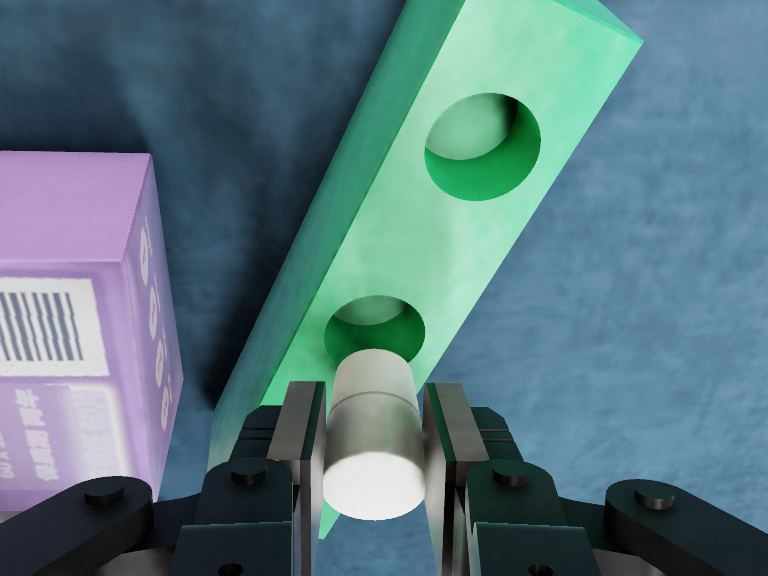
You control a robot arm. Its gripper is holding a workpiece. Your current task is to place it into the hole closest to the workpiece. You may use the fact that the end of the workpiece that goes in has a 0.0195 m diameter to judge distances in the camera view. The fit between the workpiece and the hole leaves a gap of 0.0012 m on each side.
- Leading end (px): [374, 375]
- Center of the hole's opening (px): [374, 336]
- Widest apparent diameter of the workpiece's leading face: 77 px
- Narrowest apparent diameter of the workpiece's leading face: 55 px
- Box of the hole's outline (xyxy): [323, 295, 425, 374]
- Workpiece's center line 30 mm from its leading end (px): [374, 488]
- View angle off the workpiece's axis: 45°
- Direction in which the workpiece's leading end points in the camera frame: [-0.01, -0.62, 0.79]
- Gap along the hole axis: 4 mm
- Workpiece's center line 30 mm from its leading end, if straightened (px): [388, 483]
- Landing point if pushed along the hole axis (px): [372, 365]
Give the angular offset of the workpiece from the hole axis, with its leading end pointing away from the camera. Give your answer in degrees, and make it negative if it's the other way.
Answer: -2
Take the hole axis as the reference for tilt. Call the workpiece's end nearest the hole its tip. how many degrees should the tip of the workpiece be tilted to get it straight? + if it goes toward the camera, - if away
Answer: -2°
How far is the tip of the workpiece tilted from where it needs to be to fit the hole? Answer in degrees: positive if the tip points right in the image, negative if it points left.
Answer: +5°
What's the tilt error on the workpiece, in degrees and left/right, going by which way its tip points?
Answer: 5° right
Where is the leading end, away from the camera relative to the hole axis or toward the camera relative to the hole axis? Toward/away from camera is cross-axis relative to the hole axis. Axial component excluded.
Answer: Away
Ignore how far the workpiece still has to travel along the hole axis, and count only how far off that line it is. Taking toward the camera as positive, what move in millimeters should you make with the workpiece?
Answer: 8 mm
